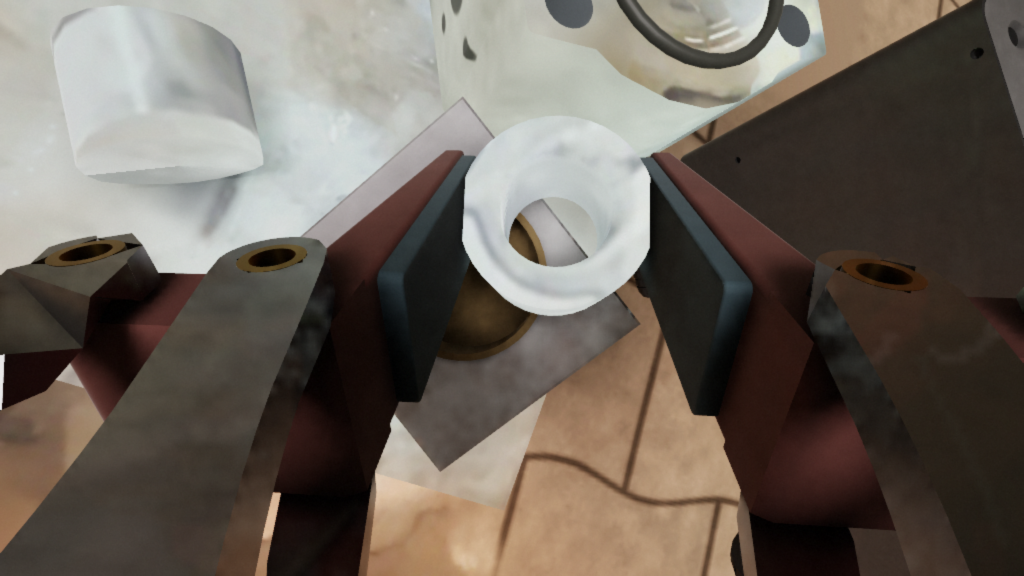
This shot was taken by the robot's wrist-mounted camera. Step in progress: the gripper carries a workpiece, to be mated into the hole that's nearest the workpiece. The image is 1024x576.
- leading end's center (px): (552, 239)
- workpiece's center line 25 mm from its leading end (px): (555, 213)
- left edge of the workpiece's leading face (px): (477, 239)
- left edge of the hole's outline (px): (383, 275)
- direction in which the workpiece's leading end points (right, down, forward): [0.06, 0.10, 0.99]
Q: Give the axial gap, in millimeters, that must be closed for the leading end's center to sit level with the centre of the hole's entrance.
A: Hard to tell from nearly end-on: roughly 2 to 15 mm. A look from the side would settle it.
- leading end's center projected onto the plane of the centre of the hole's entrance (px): (552, 240)
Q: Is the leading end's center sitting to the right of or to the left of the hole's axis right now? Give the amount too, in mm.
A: right, 24.3 mm
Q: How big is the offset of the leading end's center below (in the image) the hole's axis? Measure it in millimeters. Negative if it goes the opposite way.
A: -9.5
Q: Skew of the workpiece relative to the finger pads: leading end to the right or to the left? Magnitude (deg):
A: 0°
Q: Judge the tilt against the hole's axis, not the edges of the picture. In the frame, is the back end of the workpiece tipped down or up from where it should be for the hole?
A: up
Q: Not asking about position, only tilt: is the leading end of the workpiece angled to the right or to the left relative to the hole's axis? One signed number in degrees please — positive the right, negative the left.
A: -1
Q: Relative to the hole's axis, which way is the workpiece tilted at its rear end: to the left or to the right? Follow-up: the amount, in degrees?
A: right, 1°
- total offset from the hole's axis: 26.1 mm
